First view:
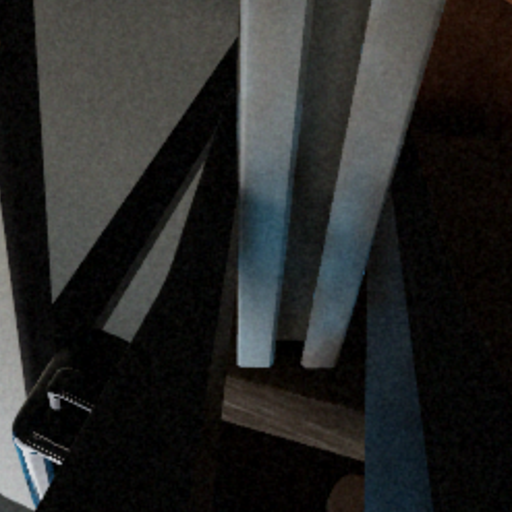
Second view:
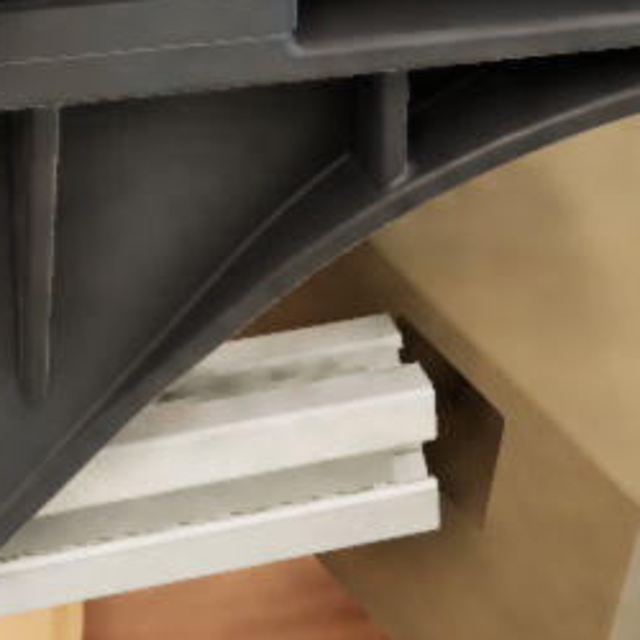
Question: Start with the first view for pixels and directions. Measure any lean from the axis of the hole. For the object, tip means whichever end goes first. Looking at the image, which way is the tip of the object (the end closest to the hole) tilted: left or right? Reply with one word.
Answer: left
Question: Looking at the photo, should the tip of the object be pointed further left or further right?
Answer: It should be pointed further right.
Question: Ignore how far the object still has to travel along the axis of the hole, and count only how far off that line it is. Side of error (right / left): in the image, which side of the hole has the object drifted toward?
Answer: Left
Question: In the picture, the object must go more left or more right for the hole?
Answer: More right
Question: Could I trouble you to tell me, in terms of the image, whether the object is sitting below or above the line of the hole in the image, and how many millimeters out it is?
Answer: Below, 4.2 mm
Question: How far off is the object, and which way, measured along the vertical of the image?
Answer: 4.2 mm toward the bottom
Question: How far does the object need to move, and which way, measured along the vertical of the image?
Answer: 4.2 mm toward the top
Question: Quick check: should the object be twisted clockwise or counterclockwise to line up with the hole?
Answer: clockwise
